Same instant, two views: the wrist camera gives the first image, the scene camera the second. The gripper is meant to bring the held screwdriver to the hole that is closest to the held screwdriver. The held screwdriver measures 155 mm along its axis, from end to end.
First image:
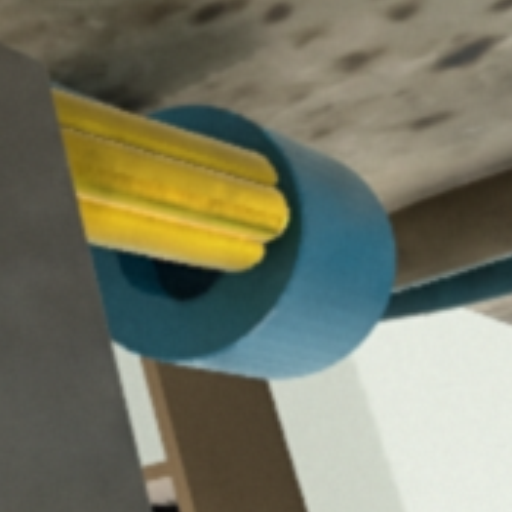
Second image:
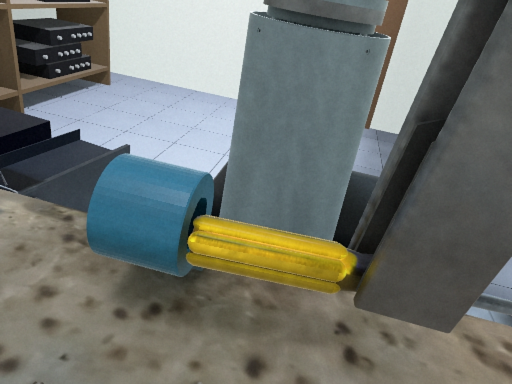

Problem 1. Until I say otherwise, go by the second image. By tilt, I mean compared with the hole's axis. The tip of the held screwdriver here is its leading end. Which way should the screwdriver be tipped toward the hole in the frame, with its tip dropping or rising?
rising
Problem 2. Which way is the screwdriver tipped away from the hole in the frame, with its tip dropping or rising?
dropping
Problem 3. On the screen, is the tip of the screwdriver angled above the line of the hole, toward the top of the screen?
No
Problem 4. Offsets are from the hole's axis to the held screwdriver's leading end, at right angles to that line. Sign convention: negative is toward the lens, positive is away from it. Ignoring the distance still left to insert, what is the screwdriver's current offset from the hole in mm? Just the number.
-9.3
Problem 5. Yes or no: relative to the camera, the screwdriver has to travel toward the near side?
No
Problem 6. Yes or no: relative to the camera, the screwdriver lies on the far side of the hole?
No
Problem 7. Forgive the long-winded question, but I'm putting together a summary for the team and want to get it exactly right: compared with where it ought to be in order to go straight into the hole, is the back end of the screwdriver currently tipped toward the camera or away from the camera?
Away
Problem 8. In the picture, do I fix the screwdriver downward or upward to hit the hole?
Fix it upward in the picture.
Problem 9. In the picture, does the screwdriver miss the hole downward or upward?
It misses downward in the picture.
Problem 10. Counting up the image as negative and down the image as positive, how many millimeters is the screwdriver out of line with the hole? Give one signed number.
+4.7 mm
